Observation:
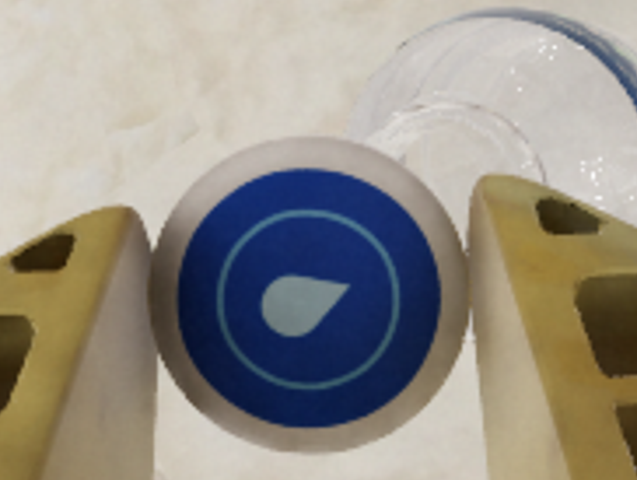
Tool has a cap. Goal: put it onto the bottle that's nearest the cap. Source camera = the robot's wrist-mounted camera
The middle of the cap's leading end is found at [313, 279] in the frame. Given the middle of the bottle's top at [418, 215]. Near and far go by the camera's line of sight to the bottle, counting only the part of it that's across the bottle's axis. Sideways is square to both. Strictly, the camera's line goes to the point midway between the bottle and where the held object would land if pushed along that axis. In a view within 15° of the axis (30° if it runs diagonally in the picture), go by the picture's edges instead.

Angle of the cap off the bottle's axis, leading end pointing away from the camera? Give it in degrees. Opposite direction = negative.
22

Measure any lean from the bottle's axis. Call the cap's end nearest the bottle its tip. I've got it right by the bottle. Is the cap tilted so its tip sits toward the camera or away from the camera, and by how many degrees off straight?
Tip away from the camera, 22°
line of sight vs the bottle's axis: 20 degrees
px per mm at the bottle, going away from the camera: 6.8
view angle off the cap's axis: 7 degrees
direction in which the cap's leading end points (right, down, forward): [0.03, -0.01, 1.00]
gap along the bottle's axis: 36.6 mm
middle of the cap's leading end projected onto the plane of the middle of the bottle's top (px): [419, 228]
